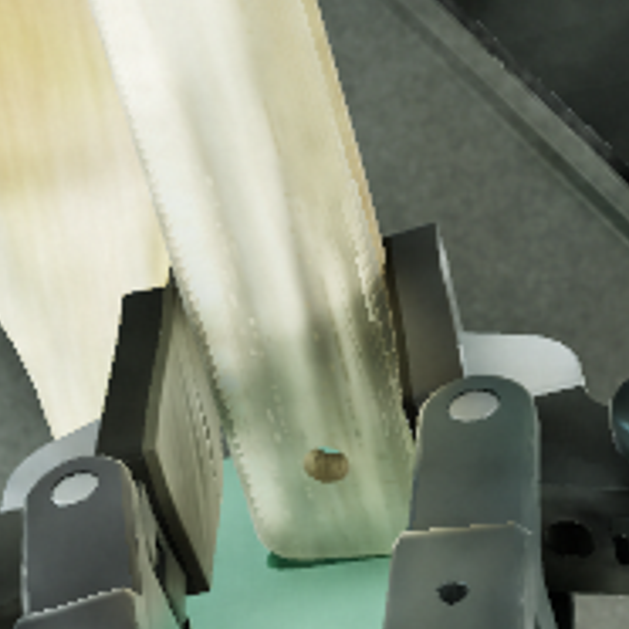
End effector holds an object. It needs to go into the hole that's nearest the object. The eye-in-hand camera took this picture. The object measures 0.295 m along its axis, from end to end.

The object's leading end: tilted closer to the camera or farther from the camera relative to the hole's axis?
farther
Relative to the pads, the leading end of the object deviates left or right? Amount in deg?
left, 1°
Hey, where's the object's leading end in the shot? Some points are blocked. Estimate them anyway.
[354, 542]
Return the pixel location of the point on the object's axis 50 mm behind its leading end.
[270, 270]
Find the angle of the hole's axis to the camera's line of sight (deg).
57°
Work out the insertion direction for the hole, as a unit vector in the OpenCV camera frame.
[0.29, 0.87, 0.40]
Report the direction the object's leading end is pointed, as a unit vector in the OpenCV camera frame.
[0.24, 0.76, 0.61]
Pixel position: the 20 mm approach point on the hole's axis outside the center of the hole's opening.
[319, 429]
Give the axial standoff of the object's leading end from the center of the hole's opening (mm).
1.8 mm
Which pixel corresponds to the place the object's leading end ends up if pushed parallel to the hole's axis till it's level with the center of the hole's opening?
[357, 552]
